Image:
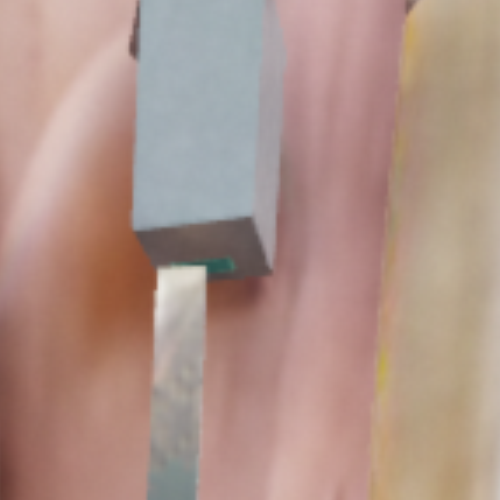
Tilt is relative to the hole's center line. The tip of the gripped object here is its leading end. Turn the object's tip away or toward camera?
toward
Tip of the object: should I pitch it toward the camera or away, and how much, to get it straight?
Toward, 18.9°
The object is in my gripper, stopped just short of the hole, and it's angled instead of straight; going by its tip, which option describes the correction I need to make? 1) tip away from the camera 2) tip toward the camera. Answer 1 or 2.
2
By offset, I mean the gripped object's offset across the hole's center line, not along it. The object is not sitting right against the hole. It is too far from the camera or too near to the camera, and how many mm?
Too near to the camera, by 7.9 mm.
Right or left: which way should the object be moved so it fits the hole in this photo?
right
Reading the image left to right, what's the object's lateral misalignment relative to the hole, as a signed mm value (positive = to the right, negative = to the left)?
-3.9 mm
